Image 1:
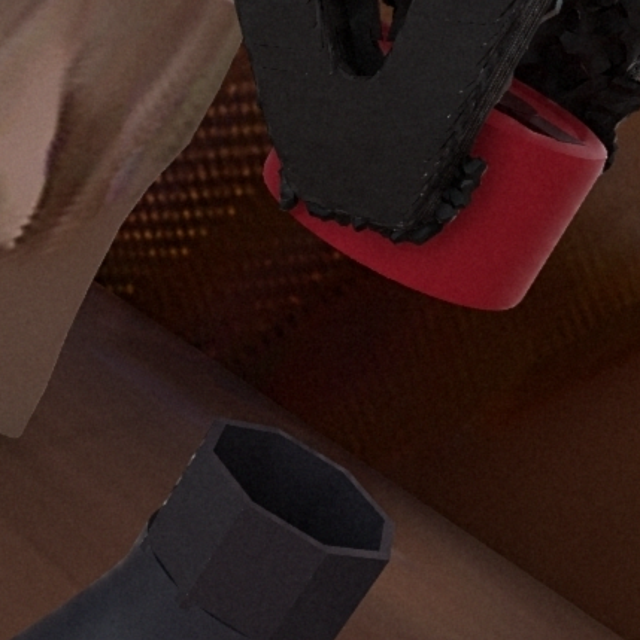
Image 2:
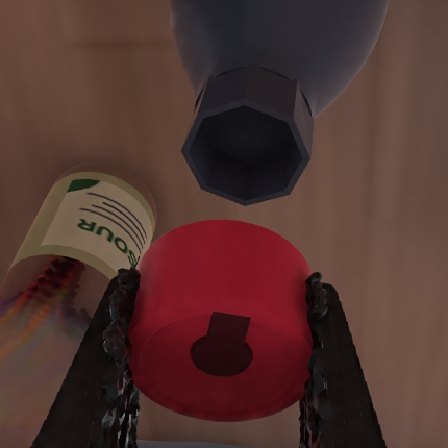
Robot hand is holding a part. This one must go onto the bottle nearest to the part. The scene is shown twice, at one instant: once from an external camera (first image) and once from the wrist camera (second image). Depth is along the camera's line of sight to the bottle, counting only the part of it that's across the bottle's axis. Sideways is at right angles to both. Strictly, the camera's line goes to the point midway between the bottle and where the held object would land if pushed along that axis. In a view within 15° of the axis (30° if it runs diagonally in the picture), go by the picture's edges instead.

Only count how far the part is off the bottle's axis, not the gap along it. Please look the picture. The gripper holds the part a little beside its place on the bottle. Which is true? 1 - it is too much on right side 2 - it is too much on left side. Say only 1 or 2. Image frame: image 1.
2
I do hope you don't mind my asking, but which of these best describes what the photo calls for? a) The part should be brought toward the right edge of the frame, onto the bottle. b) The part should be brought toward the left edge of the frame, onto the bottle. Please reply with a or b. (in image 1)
a
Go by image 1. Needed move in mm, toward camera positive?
2.4 mm
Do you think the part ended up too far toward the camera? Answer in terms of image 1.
No
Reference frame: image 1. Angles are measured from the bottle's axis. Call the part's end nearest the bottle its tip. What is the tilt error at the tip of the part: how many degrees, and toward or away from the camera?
4° away from the camera
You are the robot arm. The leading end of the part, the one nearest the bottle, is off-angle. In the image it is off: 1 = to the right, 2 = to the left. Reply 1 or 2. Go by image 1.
1
